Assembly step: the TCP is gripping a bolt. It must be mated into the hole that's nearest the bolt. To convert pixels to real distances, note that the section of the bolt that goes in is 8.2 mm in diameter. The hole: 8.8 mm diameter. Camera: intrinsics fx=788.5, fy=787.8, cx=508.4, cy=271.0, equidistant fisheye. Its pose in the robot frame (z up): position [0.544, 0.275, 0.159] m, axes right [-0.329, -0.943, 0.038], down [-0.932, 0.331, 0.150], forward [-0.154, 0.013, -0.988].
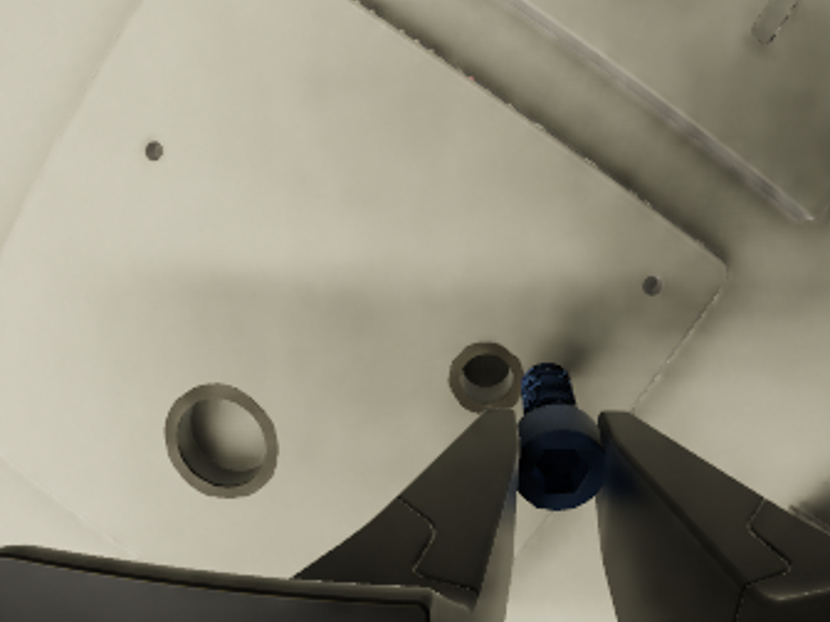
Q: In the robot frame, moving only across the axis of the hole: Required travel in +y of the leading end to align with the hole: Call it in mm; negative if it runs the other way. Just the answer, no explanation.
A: 9.2
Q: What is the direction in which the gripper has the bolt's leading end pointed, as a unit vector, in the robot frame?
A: [0.12, -0.06, -0.99]
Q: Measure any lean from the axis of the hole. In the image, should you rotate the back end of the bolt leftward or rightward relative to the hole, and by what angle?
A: Rightward, 2°
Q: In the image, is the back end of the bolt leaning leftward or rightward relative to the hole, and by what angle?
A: Leftward, 2°
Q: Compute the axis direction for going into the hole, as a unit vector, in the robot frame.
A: [0.00, 0.00, -1.00]
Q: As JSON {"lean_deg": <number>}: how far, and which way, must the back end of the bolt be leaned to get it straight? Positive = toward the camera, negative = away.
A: {"lean_deg": 7}
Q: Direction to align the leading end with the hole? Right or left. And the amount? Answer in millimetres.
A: Left, 9.5 mm
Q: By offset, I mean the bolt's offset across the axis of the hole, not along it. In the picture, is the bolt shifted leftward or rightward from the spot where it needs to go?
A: It's shifted rightward.
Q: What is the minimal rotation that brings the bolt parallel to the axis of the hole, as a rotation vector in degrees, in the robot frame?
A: [3, 7, 0]
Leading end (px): (545, 383)
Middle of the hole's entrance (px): (486, 379)
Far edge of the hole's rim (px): (490, 404)
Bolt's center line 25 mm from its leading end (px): (558, 459)
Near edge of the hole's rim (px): (482, 354)
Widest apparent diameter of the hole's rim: 53 px
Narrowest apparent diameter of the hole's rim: 50 px
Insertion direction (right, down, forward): [-0.04, -0.15, 0.99]
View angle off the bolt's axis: 25°
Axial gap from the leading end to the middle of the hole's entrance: 3.7 mm
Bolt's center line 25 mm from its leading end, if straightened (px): (561, 437)
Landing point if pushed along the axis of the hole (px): (543, 377)
